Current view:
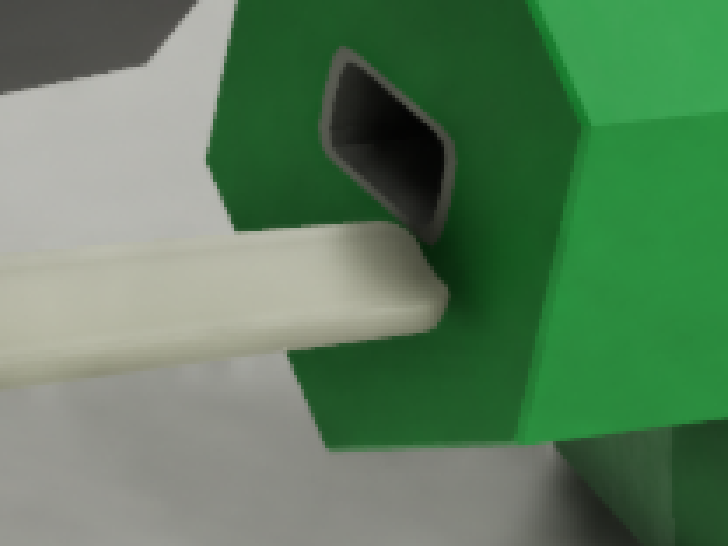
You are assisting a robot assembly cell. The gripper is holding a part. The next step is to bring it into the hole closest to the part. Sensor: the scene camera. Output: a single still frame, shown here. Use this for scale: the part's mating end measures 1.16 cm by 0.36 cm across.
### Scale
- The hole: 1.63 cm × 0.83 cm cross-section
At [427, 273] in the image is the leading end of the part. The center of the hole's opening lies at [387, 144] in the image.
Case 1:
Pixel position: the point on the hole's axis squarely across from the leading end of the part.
[380, 145]

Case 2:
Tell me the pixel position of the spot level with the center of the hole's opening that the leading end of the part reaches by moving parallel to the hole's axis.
[433, 272]

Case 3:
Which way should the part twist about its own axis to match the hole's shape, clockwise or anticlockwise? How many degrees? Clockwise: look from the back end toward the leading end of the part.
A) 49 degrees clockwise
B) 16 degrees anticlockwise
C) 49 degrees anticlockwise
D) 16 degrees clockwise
B

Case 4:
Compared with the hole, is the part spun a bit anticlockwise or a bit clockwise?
clockwise

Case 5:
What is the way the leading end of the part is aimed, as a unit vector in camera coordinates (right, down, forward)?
[0.83, -0.08, 0.55]

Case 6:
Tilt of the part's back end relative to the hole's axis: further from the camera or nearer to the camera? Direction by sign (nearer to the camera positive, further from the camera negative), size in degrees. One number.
-1

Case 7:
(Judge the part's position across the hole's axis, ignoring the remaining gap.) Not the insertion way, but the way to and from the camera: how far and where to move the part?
4.6 mm farther from the camera

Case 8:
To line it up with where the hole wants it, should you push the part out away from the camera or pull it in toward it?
Push out

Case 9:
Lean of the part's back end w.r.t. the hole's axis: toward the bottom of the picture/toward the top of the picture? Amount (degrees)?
0 degrees

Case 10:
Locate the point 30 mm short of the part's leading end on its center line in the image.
[96, 310]

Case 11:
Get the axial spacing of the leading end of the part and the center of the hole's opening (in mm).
0.6 mm
